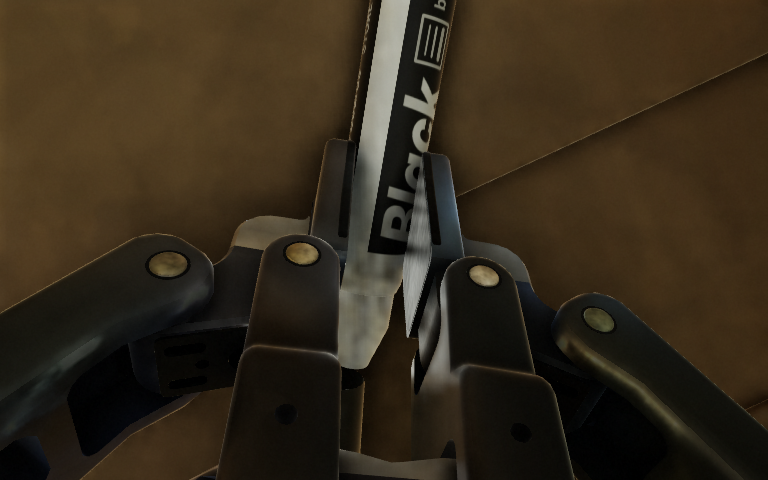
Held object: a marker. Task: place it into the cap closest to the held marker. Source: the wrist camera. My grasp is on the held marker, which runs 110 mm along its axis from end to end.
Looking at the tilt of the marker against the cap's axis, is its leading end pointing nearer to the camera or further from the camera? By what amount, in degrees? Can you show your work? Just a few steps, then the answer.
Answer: If it were straight, the marker would be seen about 68° from end-on
It's seen about 68° from end-on
Its back end leans 68 - 68 = 0°
=> 0°

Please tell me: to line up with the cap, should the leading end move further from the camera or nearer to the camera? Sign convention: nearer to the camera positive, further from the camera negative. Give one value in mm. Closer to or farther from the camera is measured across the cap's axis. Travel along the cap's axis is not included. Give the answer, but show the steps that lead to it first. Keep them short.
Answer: Leading end at (351, 361), cap at (332, 376)
Gap along the axis ≈ 3.2 mm
Pushed straight in, it lands at (349, 374)
Its miss has a component of 4.5 px further from the camera
Scale that way ≈ 1.71 px/mm
Offset = 4.5 / 1.71 = 2.6 mm
=> 2.6

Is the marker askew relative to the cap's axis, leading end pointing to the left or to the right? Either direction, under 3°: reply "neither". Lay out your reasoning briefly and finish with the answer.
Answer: Leading end at (351, 361)
50 mm back along its center line: (387, 151)
If it were straight, that would be at (383, 151)
The difference has a component of 3.5 px to the right
At about 4.49 px/mm, that's 3.5 / 4.49 = 0.8 mm
Its back end leans asin(0.8 / 50) = 1° that way, so its leading end points to the left
=> neither
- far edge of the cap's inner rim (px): (334, 364)
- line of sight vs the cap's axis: 67°
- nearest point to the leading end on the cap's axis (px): (334, 363)
